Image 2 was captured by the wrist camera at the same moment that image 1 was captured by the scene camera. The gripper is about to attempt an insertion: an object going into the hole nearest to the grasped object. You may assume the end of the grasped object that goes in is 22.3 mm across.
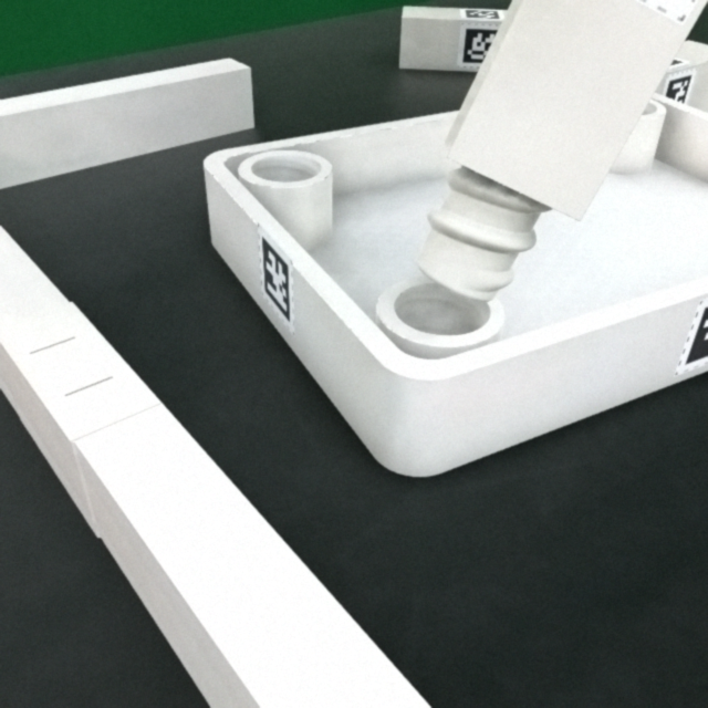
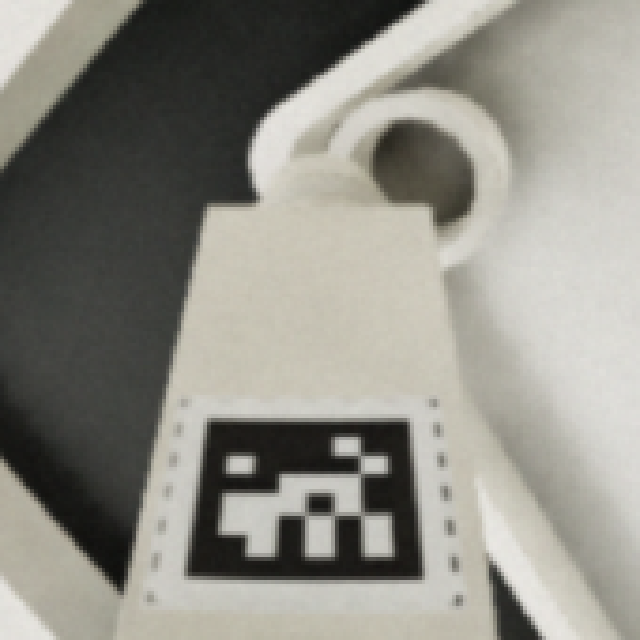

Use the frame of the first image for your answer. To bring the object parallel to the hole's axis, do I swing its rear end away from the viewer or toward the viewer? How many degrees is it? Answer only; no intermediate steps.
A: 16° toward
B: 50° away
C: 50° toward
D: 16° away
A
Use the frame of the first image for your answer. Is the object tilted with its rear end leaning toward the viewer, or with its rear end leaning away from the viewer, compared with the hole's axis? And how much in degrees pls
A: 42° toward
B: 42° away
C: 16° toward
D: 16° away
D
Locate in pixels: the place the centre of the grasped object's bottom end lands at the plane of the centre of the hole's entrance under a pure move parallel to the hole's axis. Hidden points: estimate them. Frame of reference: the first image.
(446, 335)
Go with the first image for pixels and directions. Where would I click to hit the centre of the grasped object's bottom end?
(453, 281)
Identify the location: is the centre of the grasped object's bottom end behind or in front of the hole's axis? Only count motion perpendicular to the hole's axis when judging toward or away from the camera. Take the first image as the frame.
in front
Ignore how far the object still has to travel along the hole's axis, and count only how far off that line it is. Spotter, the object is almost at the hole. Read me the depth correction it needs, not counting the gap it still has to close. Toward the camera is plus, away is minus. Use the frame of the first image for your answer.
-12.0 mm
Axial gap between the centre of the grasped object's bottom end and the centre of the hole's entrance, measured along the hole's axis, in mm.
15.2 mm
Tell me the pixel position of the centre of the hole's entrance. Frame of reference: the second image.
(409, 187)
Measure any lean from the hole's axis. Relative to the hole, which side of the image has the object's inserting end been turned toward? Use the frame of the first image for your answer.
Left
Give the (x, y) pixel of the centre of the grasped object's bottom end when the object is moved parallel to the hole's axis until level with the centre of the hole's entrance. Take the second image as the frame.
(343, 193)
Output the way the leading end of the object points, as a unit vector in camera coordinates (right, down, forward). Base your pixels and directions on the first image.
[-0.41, 0.83, 0.38]
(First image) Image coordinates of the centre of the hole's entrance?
(442, 308)
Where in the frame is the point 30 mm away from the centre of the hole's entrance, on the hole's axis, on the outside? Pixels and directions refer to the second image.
(374, 213)
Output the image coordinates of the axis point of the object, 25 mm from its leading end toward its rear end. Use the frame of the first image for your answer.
(505, 182)
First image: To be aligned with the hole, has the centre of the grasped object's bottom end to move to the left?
yes
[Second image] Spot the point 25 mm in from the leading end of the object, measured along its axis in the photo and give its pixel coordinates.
(319, 293)
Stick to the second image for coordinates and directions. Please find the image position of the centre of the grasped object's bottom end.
(321, 205)
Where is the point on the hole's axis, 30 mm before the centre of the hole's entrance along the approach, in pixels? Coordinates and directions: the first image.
(453, 199)
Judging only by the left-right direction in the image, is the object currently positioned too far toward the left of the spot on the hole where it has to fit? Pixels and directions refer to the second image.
Yes
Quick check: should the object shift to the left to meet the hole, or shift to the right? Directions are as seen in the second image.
It should shift to the right.
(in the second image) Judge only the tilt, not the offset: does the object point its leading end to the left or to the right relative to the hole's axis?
left
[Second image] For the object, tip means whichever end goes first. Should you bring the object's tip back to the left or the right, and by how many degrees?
The right, 14°
